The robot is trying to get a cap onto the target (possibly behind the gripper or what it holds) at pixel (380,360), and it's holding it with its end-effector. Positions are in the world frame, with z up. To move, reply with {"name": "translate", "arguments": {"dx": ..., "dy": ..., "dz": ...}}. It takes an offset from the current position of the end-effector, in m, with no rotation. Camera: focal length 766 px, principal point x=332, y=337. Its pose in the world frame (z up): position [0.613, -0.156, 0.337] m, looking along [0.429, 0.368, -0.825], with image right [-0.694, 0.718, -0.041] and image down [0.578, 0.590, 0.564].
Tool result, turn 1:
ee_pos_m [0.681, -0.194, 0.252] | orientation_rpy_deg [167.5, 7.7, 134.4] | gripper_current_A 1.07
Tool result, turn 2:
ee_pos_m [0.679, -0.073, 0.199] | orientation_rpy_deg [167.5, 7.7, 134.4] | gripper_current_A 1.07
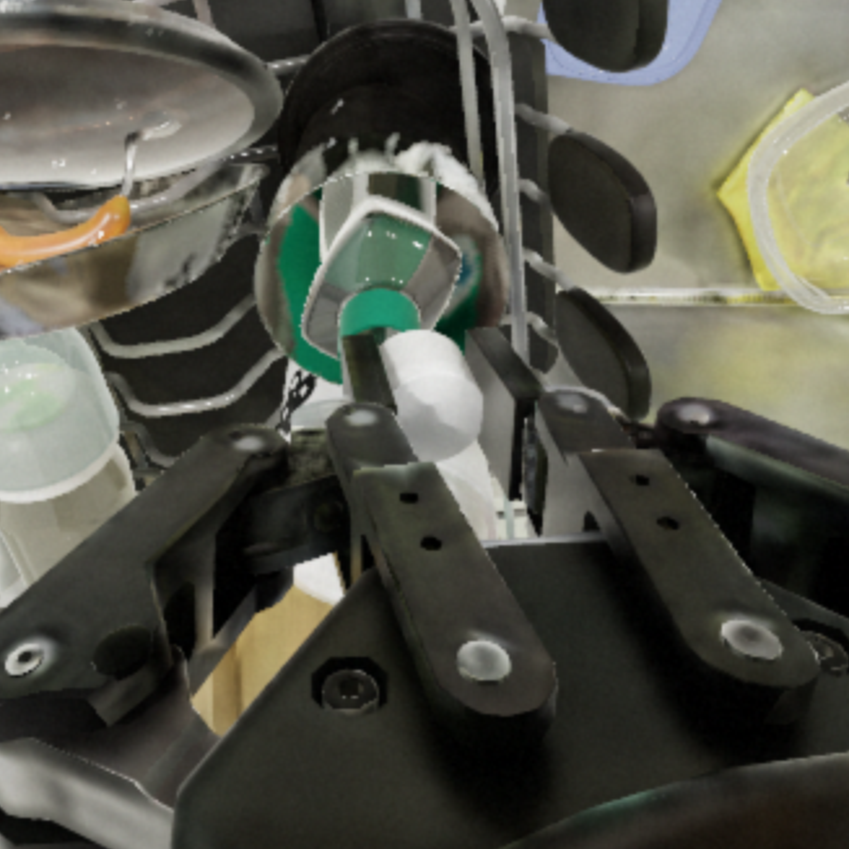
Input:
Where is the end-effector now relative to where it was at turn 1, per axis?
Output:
[-0.002, 0.121, -0.053]
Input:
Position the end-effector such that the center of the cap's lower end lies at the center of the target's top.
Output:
{"name": "translate", "arguments": {"dx": 0.006, "dy": -0.005, "dz": -0.007}}
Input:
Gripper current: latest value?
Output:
1.07 A
